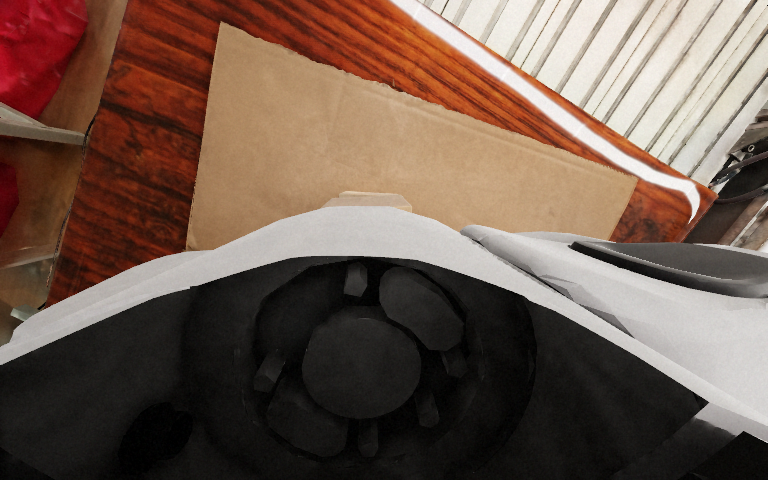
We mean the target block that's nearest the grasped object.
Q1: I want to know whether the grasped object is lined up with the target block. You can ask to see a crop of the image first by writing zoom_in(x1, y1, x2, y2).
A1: zoom_in(320, 180, 450, 310)
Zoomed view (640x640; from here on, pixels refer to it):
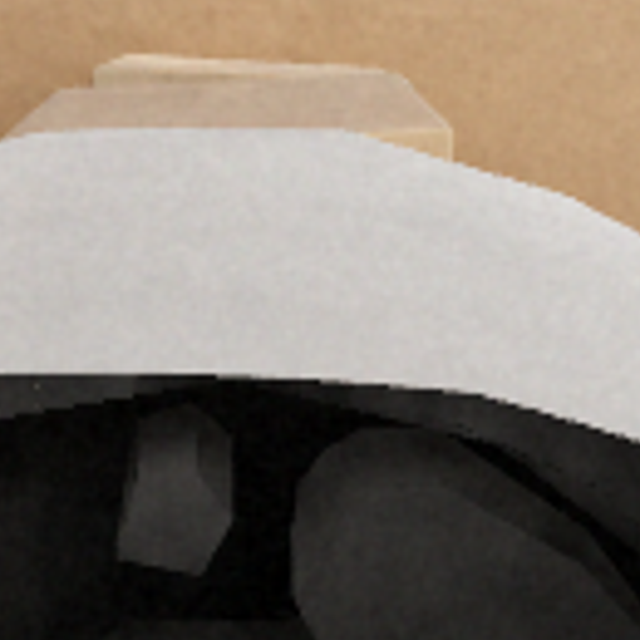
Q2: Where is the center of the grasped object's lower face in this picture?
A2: (239, 252)
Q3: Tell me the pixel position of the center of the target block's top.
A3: (245, 236)
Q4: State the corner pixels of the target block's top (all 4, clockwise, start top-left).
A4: (87, 65), (415, 82), (393, 395), (83, 383)
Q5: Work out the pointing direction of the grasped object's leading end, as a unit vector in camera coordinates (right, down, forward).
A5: [-0.05, -0.30, 0.95]
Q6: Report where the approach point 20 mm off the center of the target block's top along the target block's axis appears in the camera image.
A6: (244, 257)
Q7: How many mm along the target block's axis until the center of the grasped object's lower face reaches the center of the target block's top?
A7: Unclear when looking along the axis: probably 0 to 21 mm. A side view would help.
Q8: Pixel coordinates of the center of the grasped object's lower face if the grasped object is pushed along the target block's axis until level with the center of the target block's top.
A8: (240, 242)
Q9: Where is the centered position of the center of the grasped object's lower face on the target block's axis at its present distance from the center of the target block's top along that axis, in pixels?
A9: (245, 246)
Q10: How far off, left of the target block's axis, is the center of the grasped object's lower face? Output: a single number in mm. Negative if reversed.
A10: 1.0
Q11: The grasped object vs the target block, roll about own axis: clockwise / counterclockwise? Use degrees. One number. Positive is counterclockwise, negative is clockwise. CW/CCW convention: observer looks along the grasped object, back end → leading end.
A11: 6
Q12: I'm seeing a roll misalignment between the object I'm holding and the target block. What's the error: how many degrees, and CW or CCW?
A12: 6° CCW
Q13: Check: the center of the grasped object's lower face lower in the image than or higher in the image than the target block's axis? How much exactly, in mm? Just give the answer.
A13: lower, 1.1 mm
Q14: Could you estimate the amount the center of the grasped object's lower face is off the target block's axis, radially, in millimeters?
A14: 1.4 mm
